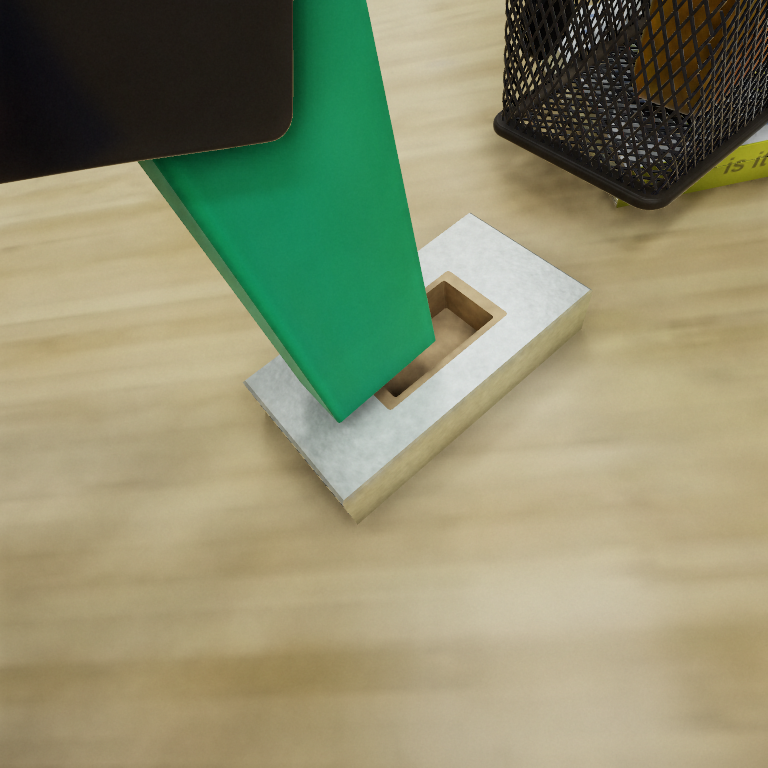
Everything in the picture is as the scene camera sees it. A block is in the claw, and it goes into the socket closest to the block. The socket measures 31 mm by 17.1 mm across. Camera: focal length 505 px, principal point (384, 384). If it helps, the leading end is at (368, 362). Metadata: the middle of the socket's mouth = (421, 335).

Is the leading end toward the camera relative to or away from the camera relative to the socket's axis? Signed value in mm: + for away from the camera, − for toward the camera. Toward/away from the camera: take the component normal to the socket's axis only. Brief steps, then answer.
Leading end at (368, 362), socket at (421, 335)
Gap along the axis ≈ 3.6 mm
Pushed straight in, it lands at (371, 370)
Its miss has a component of 21.8 px toward the camera
Scale that way ≈ 3.52 px/mm
Offset = 21.8 / 3.52 = 6.2 mm
=> -6.2
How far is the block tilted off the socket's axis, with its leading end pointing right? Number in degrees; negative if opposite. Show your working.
Leading end at (368, 362)
50 mm back along its center line: (289, 183)
If it were straight, that would be at (303, 172)
The difference has a component of 16.0 px left
At about 7.09 px/mm, that's 16.0 / 7.09 = 2.3 mm
Its rear end leans asin(2.3 / 50) = 3° that way, so its leading end points right
=> 3
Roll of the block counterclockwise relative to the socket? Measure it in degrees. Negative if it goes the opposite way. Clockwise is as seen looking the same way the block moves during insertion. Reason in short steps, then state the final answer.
Across its leading end, its midline runs from (319, 403) to (414, 322)
Matched to the socket, that would run from (319, 403) to (415, 322)
So it's rolled about 0°
=> 0
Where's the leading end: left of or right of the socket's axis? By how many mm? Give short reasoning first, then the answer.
Leading end at (368, 362), socket at (421, 335)
Gap along the axis ≈ 3.6 mm
Pushed straight in, it lands at (371, 370)
Its miss has a component of 57.1 px left
Scale that way ≈ 4.27 px/mm
Offset = 57.1 / 4.27 = 13.4 mm
=> left, 13.4 mm
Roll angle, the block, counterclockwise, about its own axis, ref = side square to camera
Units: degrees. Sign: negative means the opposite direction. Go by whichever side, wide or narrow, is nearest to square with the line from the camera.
19
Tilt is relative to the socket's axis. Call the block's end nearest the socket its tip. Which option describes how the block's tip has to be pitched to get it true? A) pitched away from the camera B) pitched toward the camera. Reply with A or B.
B
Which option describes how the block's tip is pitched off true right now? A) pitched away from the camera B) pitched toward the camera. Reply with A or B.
A
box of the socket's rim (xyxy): [349, 279, 494, 398]
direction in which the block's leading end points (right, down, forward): [0.19, 0.46, 0.87]
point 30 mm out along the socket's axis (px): (406, 242)
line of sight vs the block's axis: 33 deg
